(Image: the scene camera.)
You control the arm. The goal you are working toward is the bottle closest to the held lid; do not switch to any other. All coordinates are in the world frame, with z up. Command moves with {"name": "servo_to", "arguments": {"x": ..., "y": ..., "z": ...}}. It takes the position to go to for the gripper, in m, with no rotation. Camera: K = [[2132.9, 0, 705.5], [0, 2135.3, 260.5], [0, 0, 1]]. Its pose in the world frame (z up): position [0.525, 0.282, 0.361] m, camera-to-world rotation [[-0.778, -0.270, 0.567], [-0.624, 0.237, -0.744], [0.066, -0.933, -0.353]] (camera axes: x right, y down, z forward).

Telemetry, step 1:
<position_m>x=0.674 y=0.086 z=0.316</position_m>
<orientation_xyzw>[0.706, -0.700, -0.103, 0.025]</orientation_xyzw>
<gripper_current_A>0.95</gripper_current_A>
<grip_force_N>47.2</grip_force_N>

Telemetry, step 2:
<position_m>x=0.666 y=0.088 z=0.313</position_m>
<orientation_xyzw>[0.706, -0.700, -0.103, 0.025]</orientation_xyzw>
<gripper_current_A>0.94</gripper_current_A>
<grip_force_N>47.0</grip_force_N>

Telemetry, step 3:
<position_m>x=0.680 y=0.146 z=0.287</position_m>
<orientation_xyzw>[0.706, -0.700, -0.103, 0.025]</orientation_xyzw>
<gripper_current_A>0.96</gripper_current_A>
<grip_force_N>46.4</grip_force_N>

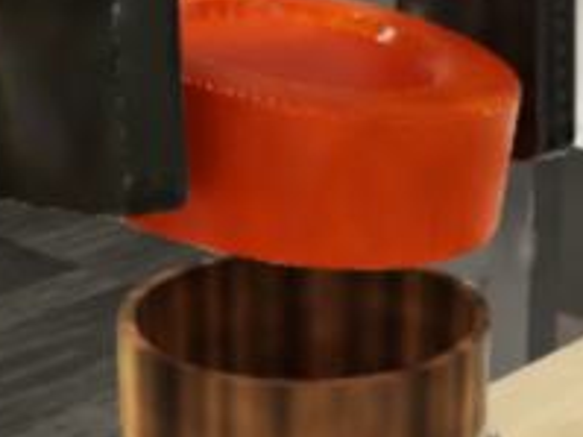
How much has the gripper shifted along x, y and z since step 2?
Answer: x=0.014 y=0.058 z=-0.026

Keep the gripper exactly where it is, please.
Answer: {"name": "servo_to", "arguments": {"x": 0.680, "y": 0.146, "z": 0.287}}
